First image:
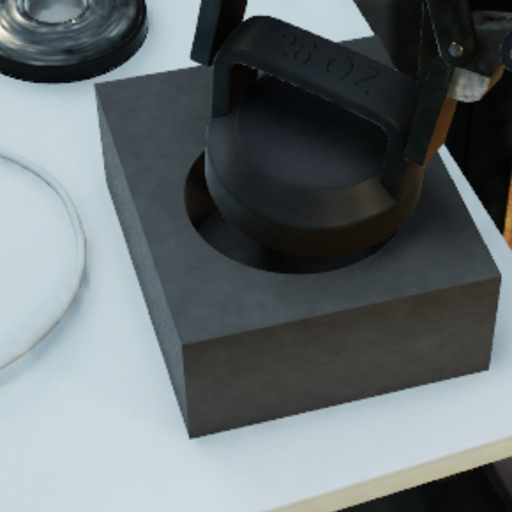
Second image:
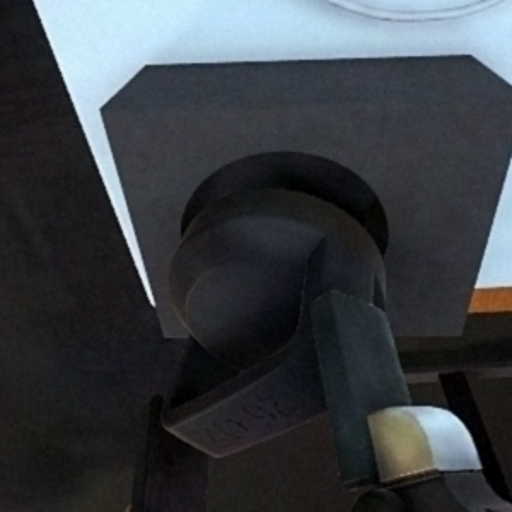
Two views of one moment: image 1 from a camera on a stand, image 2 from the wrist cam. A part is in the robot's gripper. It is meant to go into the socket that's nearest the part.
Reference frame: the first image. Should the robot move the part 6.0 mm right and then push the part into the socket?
No. That move goes the wrong way. Swing the part's rear end 3° left and 7° farther from the camera, pivoting on its leading end. Shift the part 6.0 mm left. Then guide it straight in.
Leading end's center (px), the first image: (314, 171)
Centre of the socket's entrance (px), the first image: (297, 193)
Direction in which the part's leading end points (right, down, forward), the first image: [-0.12, 0.54, 0.84]
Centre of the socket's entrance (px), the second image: (284, 242)
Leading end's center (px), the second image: (280, 272)
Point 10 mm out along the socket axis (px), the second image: (283, 260)
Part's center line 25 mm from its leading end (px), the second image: (267, 327)
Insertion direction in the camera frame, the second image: [0.02, -0.53, 0.85]
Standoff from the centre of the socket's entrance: 10.2 mm
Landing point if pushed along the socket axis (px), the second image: (281, 254)
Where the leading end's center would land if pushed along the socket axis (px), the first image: (314, 192)
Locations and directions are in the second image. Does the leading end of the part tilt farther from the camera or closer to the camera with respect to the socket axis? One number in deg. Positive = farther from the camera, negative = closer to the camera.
-1
